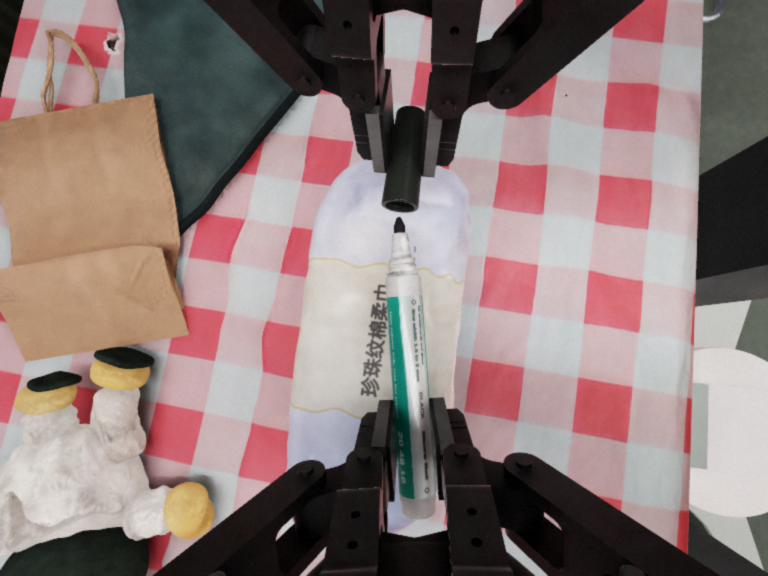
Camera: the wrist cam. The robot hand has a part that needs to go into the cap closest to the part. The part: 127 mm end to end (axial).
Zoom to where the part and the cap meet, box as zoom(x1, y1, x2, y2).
zoom(350, 180, 450, 280)
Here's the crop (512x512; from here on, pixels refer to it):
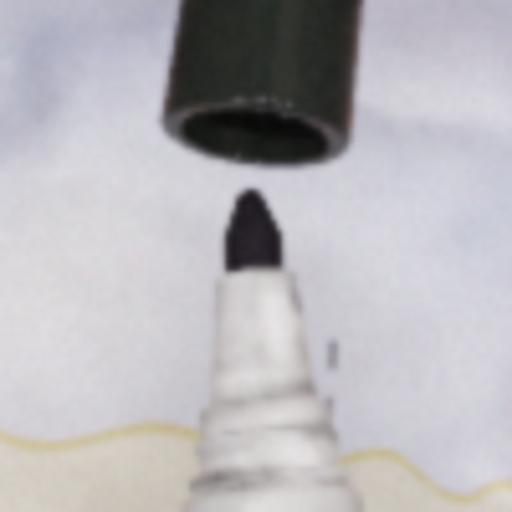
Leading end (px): [249, 191]
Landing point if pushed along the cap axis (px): [254, 151]
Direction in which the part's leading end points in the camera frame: [-0.07, -1.00, 0.06]
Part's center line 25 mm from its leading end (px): [269, 476]
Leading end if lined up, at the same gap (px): [250, 177]
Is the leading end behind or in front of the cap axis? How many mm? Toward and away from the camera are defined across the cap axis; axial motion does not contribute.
Behind, 4.0 mm
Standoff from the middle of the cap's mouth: 3.6 mm
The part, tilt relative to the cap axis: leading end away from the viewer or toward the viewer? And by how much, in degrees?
Toward, 3°
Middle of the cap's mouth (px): [255, 136]
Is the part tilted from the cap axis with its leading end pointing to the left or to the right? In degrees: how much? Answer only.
Left, 11°
